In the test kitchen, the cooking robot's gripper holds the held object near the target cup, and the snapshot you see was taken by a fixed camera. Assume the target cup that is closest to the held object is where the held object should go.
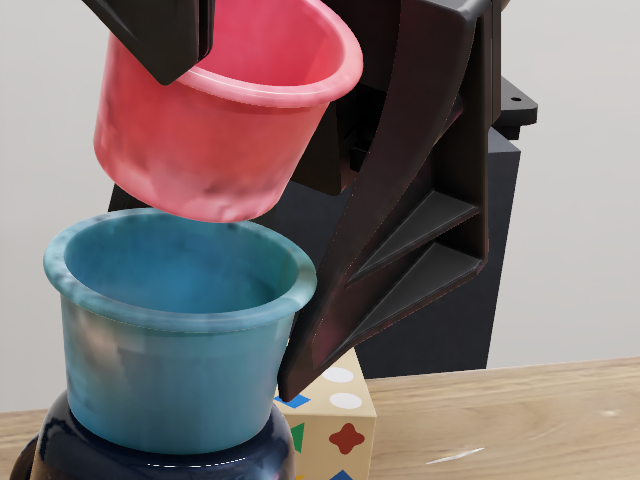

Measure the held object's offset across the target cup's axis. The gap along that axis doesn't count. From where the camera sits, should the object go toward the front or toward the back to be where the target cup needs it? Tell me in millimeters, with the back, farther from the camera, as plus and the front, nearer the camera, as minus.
+3 mm
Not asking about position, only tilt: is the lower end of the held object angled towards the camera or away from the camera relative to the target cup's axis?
Away
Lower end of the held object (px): (187, 166)
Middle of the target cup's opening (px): (181, 260)
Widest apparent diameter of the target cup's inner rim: 233 px
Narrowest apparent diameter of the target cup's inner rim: 98 px
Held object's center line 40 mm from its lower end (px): (228, 41)
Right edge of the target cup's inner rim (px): (298, 271)
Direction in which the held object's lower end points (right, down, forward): [-0.30, 0.79, 0.53]
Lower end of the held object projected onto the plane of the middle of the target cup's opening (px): (178, 264)
